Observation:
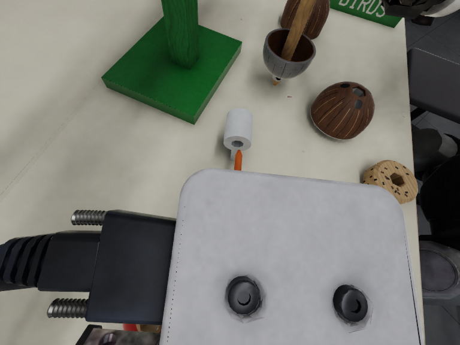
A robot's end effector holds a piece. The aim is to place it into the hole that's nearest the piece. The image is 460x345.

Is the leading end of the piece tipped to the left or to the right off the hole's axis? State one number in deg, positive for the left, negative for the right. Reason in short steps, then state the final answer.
Leading end at (239, 150)
10 mm back along its center line: (238, 159)
If it were straight, that would be at (238, 159)
The difference has a component of 0.0 px to the right
At about 1.08 px/mm, that's 0.0 / 1.08 = 0.0 mm
Its tail end leans asin(0.0 / 10) = 0° that way
Answer: 0
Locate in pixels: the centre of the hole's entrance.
(237, 144)
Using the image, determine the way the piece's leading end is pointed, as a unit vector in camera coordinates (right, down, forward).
[0.09, -0.91, 0.40]
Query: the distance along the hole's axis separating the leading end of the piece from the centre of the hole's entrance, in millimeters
8.0
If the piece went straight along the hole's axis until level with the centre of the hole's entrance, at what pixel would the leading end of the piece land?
(239, 143)
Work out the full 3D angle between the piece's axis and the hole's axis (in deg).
0
